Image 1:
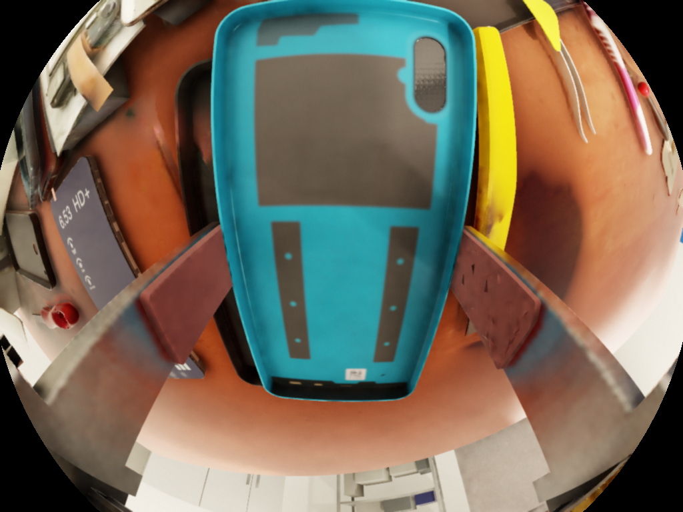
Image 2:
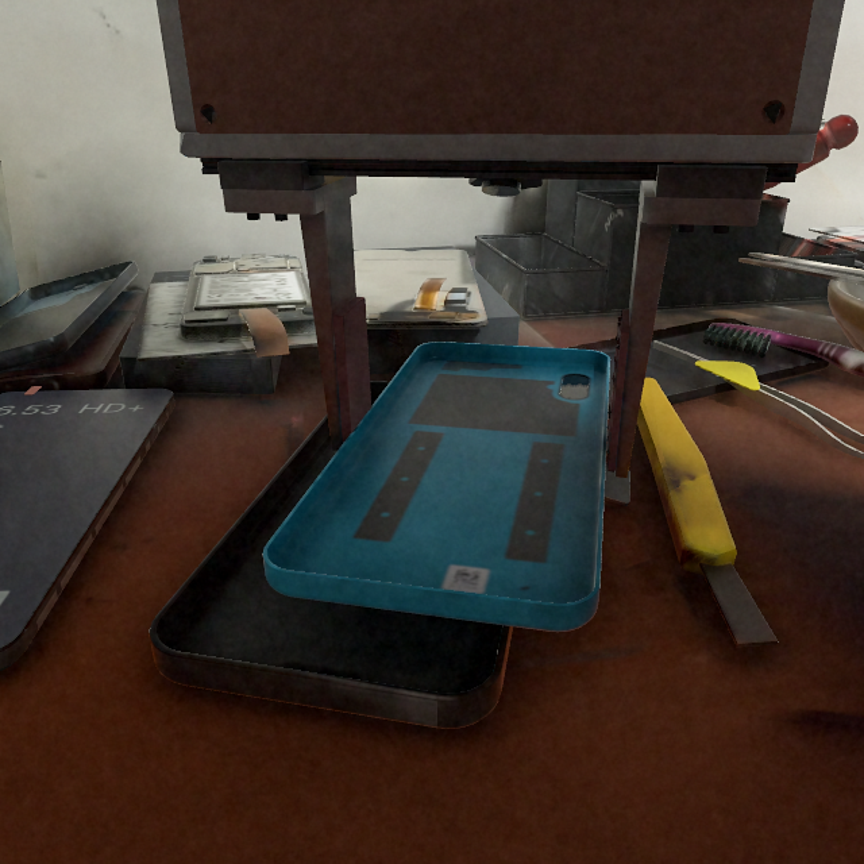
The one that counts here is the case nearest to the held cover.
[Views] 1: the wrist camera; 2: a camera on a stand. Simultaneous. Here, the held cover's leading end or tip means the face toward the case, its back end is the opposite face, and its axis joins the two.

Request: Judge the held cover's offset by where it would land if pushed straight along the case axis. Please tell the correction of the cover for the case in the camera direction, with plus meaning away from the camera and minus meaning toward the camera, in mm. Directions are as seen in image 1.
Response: +17.0 mm
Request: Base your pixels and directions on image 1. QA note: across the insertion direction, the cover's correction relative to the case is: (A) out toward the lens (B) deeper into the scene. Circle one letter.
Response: B
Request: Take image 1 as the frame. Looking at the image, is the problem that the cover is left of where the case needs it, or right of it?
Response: It's right of it.
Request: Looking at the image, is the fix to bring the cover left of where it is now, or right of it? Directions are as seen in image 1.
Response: The fix is to bring it left.
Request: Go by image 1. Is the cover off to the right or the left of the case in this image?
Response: The right
